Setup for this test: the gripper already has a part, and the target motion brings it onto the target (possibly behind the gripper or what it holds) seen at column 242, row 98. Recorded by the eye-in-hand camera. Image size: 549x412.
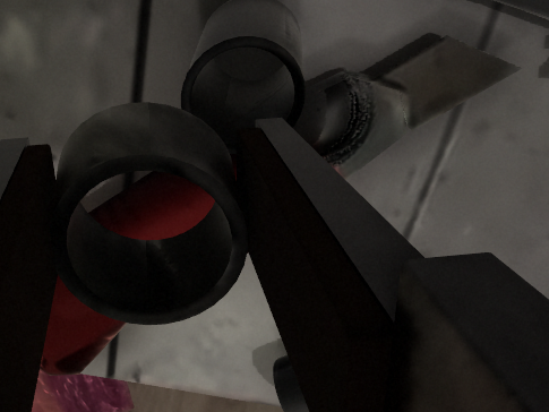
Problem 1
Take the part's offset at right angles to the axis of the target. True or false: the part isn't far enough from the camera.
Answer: False
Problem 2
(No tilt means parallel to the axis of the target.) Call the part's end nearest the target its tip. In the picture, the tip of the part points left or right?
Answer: left
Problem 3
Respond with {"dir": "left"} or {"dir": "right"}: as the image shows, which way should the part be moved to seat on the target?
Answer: {"dir": "right"}
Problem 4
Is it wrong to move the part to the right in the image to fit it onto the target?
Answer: No
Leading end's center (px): [147, 179]
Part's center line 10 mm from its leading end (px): [149, 213]
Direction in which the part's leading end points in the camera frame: [-0.08, -0.50, 0.86]
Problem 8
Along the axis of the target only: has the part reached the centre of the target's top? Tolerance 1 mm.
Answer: No
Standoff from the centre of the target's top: 3.67 cm
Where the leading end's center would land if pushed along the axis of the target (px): [173, 96]
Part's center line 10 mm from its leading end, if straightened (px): [136, 212]
